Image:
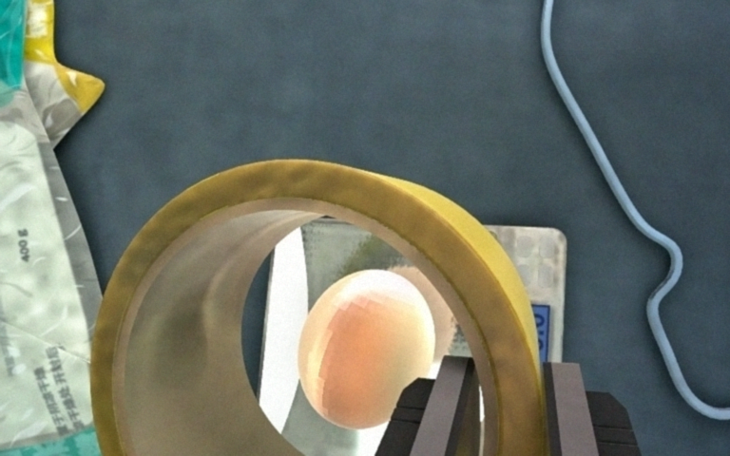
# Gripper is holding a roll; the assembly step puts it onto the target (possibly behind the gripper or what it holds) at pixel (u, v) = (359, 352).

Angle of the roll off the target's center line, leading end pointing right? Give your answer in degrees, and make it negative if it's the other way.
11
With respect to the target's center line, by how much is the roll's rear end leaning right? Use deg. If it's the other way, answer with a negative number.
-11
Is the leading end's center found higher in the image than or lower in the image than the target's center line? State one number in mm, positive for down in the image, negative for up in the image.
-4.0
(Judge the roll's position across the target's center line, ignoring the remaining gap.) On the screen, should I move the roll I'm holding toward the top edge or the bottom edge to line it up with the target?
bottom
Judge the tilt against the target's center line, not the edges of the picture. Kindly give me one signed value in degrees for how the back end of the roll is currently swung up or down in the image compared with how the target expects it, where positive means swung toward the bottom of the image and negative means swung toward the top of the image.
+8°
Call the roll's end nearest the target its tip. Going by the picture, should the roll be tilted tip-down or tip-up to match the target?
tip-down
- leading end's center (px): (360, 344)
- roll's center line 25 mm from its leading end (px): (331, 368)
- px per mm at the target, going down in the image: 3.1
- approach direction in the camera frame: [0.11, 0.12, 0.99]
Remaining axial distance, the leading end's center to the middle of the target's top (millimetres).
Hard to tell when looking along the axis: about 0 to 19 mm. A side view would settle it.
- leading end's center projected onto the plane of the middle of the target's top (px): (366, 340)
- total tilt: 13°
